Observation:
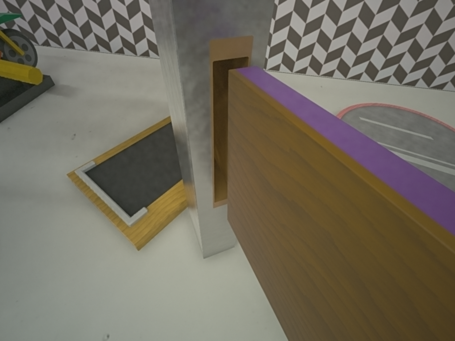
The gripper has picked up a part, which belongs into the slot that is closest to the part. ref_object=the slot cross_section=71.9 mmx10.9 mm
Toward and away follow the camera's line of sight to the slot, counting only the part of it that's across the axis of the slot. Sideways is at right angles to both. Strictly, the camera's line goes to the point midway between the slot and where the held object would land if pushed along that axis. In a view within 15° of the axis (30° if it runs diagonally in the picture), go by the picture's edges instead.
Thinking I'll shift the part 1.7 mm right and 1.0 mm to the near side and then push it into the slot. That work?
No. That move goes the wrong way. Swing the part's back end 4 deg left and 6 deg to the far side, pivoting on its leading end. Shift the part 1.7 mm left and 1.0 mm to the near side. Then guide it straight in.
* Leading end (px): [238, 162]
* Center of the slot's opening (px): [226, 150]
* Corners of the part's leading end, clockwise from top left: [227, 69], [256, 65], [243, 213], [227, 219]
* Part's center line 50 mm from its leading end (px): [328, 290]
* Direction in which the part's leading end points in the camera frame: [-0.39, -0.63, 0.68]
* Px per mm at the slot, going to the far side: 1.6
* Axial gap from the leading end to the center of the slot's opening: 7.1 mm
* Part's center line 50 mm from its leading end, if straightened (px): [317, 299]
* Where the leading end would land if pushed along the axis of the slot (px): [231, 150]
